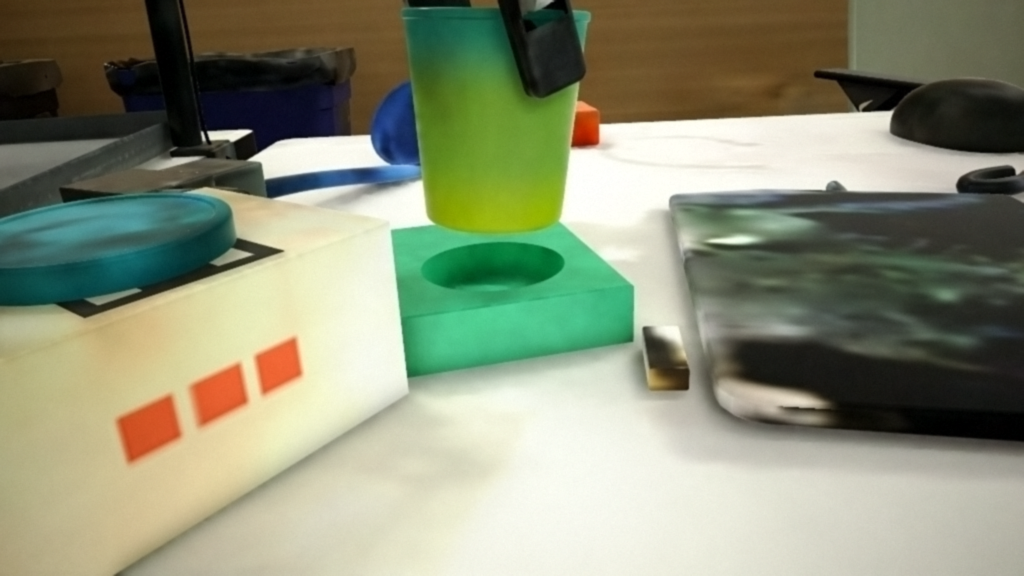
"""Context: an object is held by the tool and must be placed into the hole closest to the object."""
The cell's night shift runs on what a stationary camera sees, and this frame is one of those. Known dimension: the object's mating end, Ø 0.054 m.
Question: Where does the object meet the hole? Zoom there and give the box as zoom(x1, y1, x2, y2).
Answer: zoom(290, 0, 790, 500)
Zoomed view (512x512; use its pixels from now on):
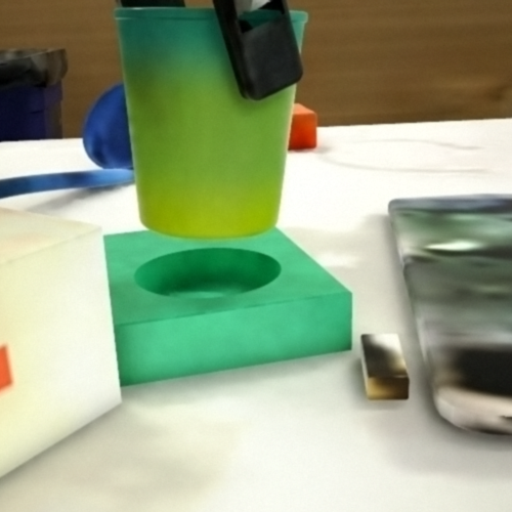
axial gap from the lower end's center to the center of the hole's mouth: 20.9 mm

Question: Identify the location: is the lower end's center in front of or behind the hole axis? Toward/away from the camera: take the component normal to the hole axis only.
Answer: in front
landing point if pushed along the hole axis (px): [212, 276]

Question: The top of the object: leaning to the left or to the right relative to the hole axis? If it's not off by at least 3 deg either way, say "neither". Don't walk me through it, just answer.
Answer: right

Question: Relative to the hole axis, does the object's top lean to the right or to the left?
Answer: right
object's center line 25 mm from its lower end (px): [209, 157]
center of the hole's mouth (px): [207, 270]
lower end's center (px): [208, 224]

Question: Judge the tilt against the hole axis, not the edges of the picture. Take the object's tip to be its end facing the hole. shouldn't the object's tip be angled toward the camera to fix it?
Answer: no
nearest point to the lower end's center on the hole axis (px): [204, 219]
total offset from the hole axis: 7.2 mm
